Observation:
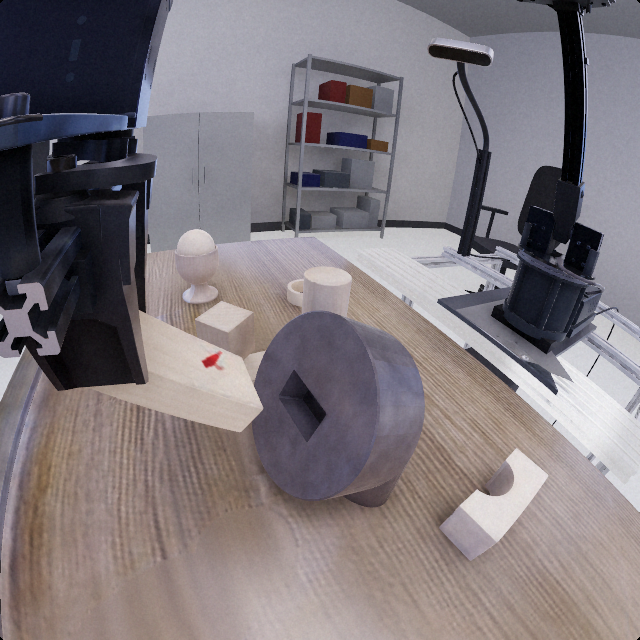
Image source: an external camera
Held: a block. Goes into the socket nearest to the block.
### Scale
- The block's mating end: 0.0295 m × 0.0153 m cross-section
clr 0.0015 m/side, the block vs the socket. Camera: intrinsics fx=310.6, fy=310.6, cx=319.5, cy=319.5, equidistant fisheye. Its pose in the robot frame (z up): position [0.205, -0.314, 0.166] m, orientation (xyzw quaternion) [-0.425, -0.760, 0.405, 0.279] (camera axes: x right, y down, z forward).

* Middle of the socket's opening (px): (300, 404)
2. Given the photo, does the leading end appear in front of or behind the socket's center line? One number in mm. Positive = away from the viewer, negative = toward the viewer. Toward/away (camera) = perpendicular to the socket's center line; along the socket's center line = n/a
-2.2
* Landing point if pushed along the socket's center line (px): (303, 399)
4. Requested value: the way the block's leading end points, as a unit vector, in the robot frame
[-0.66, 0.39, -0.64]
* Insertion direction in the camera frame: [0.73, 0.23, 0.64]
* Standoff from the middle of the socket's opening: 32.5 mm
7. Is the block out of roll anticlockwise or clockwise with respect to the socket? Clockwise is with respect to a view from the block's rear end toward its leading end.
Clockwise
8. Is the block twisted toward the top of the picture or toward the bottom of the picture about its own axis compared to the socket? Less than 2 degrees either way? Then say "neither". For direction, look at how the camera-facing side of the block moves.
Down
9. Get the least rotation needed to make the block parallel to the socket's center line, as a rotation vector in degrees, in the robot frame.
[7, 10, -1]
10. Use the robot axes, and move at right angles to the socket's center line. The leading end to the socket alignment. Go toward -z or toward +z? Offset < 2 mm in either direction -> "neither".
-z
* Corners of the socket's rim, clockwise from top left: (293, 368), (326, 413), (307, 442), (278, 396)
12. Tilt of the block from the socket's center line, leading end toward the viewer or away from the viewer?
Away
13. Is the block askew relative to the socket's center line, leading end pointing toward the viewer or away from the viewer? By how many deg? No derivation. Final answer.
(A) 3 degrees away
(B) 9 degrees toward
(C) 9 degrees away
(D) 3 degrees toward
C
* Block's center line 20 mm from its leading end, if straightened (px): (195, 387)
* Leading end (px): (241, 393)
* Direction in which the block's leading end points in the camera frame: [0.60, 0.39, 0.69]
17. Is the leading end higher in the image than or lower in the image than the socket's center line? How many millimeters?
2.3 mm higher
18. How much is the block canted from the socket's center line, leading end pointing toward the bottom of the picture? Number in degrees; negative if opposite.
9
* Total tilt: 12 degrees
